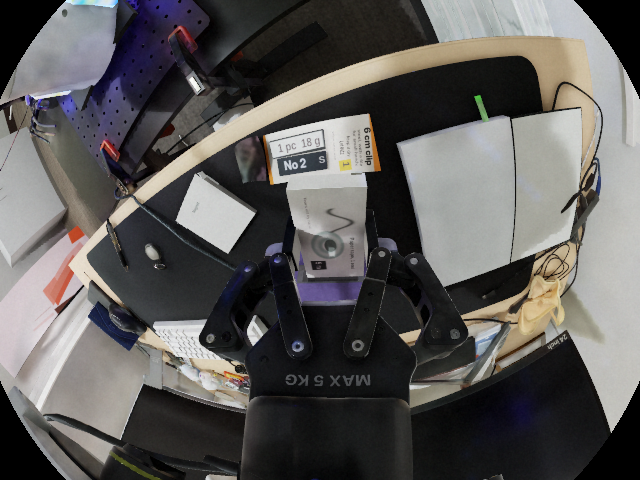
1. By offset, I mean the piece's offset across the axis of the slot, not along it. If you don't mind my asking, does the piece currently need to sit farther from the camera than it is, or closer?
farther

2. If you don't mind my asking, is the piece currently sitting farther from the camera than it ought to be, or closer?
closer

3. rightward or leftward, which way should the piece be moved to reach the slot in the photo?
leftward

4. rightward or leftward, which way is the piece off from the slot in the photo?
rightward
